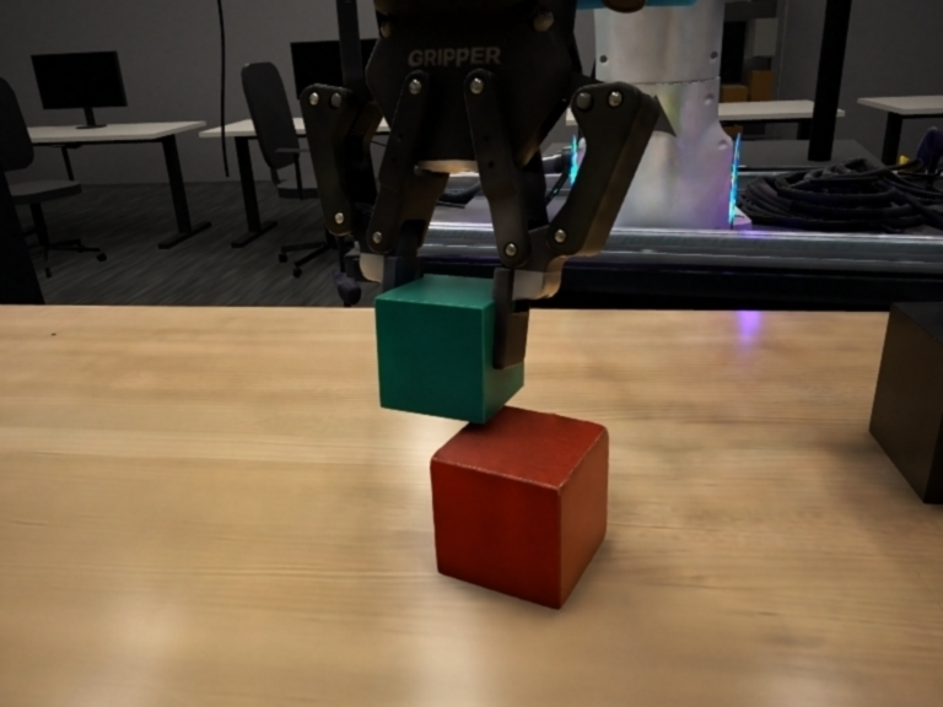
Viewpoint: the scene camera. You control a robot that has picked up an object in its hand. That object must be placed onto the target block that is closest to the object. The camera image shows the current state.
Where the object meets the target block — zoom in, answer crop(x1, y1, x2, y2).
crop(140, 177, 670, 707)
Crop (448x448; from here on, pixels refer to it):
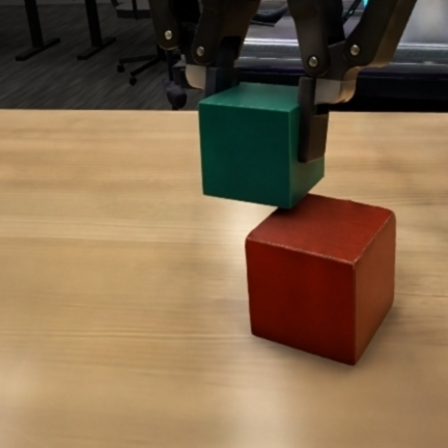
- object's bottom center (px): (265, 185)
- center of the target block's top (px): (322, 222)
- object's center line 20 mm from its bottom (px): (265, 146)
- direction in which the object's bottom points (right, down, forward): [0.01, 0.95, 0.31]
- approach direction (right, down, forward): [0.04, 0.93, 0.37]
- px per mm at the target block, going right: 2.3
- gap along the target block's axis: 3.1 mm
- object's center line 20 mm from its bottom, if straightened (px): (263, 147)
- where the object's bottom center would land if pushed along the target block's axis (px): (265, 191)
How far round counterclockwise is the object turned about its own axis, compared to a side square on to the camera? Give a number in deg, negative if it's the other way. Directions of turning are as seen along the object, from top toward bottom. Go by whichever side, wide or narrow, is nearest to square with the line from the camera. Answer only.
-24.0
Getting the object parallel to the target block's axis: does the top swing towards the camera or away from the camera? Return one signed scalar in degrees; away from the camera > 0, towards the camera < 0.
-3.7
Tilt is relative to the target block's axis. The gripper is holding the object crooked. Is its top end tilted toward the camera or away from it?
away
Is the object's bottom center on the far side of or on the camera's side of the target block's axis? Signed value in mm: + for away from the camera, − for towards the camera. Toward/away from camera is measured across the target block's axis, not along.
32.5
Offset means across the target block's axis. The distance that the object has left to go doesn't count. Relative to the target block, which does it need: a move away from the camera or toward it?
toward
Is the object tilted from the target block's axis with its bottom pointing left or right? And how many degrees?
1.8° left
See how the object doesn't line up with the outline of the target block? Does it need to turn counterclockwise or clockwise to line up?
clockwise
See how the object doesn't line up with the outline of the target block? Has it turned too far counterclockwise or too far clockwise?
counterclockwise
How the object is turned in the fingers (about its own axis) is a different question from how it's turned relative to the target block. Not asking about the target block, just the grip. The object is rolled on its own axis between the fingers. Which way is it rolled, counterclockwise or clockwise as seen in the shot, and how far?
Counterclockwise, 5.4°
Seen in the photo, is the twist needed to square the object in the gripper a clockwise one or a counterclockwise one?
It's a clockwise twist.
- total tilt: 4.1°
